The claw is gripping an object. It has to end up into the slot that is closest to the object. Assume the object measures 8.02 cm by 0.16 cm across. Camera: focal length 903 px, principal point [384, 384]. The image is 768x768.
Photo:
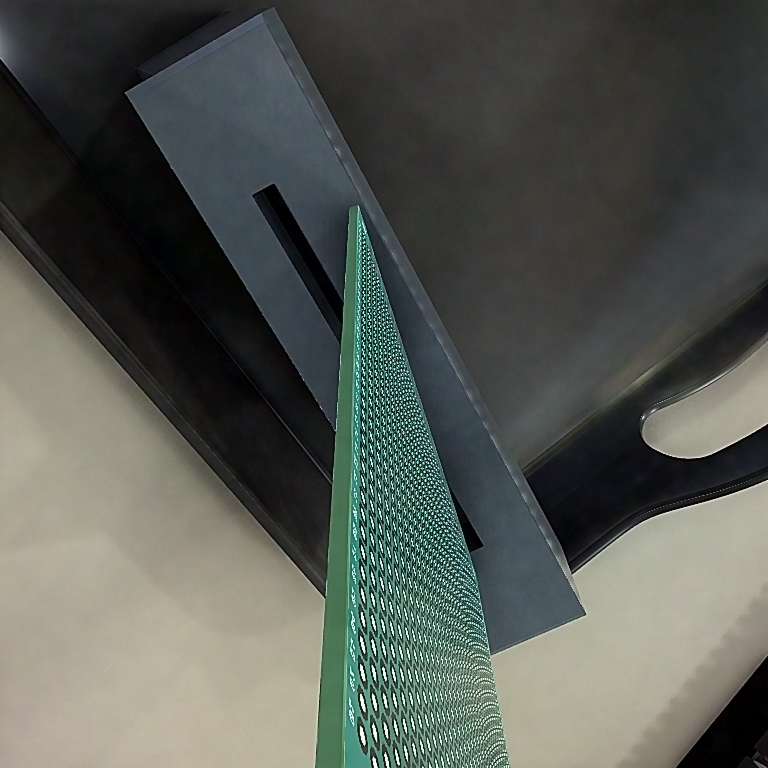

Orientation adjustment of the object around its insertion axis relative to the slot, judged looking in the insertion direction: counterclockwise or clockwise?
counterclockwise
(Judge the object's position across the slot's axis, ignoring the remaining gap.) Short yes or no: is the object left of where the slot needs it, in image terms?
No
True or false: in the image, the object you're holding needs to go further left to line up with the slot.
True
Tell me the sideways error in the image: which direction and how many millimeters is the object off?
Right, 7.0 mm
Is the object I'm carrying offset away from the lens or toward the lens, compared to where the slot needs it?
It's offset away from the lens.
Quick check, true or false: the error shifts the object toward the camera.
False
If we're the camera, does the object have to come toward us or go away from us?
toward us
